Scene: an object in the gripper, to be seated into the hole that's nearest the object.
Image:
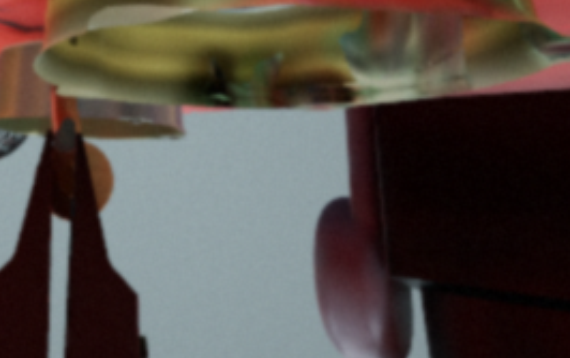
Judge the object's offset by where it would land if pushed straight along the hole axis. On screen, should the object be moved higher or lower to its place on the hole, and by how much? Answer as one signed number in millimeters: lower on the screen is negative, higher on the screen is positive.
-9 mm

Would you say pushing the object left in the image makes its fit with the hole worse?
Yes

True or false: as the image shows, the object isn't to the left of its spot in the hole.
False

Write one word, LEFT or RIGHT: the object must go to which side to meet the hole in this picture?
RIGHT

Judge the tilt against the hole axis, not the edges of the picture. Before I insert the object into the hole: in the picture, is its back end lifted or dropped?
Lifted

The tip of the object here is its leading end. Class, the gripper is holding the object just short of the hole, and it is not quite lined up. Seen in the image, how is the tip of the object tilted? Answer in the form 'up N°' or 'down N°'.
down 7°

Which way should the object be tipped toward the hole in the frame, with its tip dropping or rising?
rising
